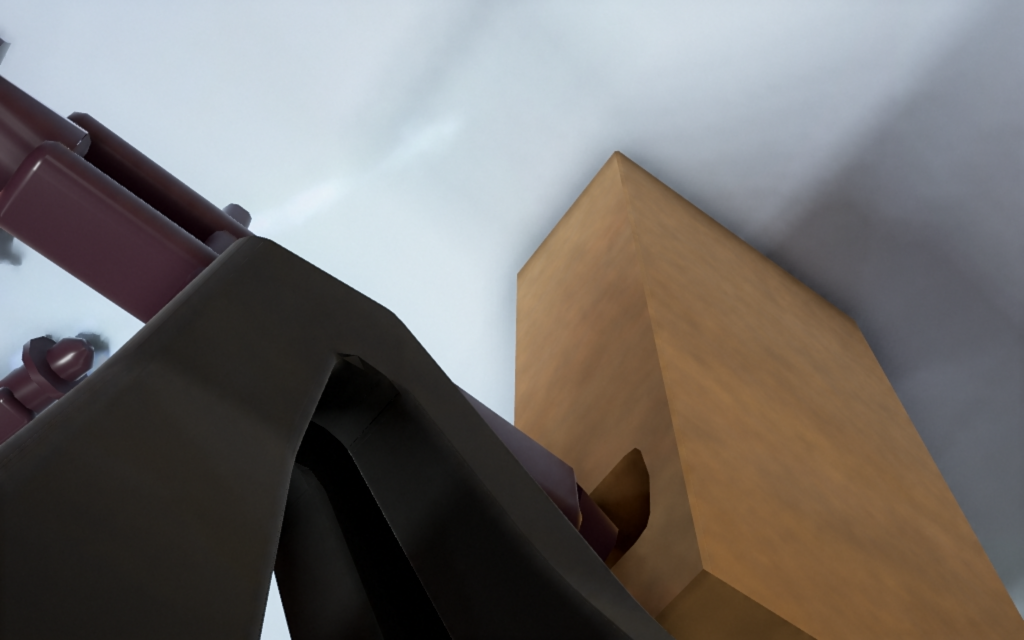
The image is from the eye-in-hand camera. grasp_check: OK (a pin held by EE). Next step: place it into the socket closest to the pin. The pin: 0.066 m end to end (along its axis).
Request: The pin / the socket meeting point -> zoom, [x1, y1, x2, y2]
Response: [440, 330, 750, 640]
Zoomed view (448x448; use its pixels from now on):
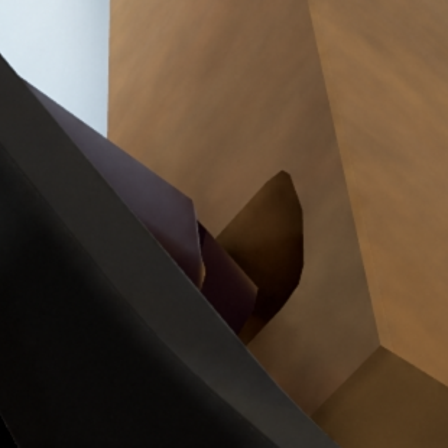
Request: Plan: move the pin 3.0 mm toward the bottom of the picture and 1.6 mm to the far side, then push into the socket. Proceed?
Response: No. That move goes the wrong way. Swing the pin's rear end 3° toward the bottom of the picture and 5° to the far side, pivoting on its leading end. Move the pin 3.0 mm toward the top of the picture and 1.6 mm to the far side. Then guide it straight in.
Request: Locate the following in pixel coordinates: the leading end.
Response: (224, 318)
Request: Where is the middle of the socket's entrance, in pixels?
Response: (246, 271)
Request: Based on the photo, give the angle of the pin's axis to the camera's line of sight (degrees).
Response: 62°
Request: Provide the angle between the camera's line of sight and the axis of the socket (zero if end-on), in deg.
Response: 67°
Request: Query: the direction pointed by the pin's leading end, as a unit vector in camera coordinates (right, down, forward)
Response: [0.76, 0.57, 0.32]
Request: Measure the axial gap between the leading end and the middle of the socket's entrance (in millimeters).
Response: 0.4 mm
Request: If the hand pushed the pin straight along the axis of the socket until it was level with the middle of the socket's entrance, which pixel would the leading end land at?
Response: (229, 321)
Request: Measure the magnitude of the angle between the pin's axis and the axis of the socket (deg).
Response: 6°
